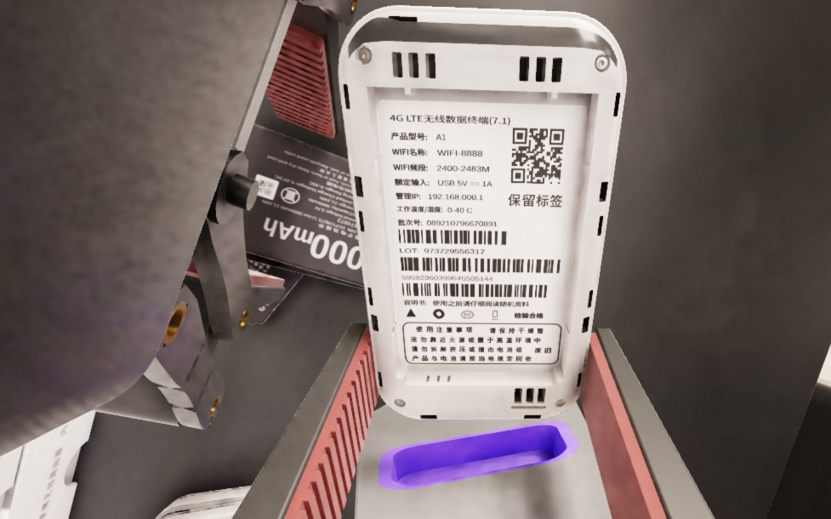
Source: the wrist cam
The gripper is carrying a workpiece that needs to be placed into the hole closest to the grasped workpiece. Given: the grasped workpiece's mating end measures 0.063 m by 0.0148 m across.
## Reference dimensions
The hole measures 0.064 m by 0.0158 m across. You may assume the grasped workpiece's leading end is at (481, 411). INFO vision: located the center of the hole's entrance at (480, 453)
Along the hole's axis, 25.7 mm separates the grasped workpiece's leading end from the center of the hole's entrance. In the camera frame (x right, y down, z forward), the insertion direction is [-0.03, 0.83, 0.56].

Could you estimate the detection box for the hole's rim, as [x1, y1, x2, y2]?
[391, 425, 566, 484]
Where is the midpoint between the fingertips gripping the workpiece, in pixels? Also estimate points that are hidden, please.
(481, 350)
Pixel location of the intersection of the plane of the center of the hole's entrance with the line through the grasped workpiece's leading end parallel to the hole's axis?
(480, 459)
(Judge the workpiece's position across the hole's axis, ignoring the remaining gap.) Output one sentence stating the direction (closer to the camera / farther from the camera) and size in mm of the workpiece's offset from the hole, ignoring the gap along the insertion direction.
The workpiece is 3 mm closer to the camera.
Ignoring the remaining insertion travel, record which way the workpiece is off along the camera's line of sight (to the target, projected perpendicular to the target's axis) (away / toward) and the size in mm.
Toward, 3 mm
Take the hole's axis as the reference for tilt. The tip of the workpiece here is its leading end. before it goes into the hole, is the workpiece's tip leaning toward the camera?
yes
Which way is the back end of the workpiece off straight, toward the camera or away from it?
Away from the camera, by 8°.
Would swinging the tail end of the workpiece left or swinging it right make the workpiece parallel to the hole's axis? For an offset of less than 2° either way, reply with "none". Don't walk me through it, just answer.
none
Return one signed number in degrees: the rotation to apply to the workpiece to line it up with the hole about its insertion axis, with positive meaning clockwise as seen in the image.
-11
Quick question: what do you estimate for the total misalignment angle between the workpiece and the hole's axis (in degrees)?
8°
